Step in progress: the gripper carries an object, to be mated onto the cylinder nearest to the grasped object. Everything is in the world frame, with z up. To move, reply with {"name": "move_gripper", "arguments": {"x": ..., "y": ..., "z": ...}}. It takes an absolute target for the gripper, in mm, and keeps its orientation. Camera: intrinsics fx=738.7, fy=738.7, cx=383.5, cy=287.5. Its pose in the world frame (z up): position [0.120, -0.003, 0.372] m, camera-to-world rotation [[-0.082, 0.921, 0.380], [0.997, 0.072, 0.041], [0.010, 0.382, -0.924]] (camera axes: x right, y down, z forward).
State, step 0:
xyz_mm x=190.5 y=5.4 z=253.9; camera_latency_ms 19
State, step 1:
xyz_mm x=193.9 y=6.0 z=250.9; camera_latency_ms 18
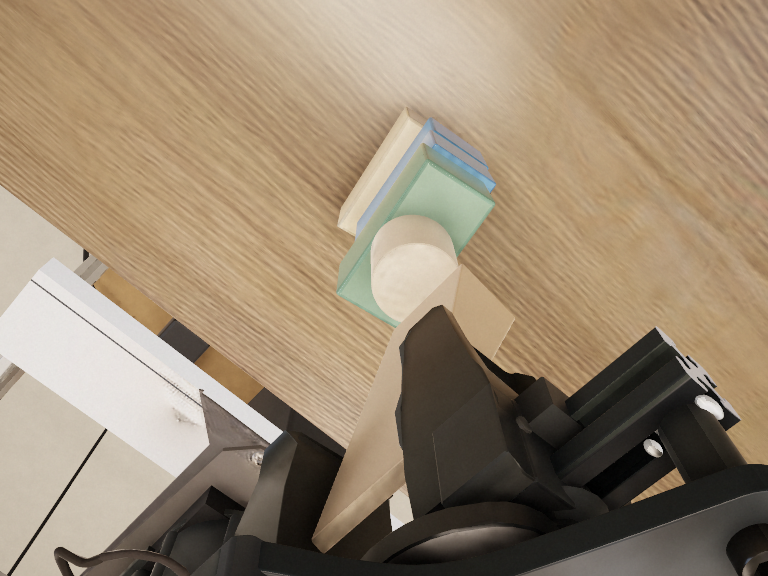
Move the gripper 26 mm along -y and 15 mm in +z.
{"name": "move_gripper", "arguments": {"x": 193.9, "y": -20.0, "z": 265.9}}
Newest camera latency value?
18 ms
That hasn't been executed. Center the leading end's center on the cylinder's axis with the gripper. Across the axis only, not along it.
{"name": "move_gripper", "arguments": {"x": 200.4, "y": -0.8, "z": 250.9}}
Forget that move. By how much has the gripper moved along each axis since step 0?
x=3.4 y=0.6 z=-3.0
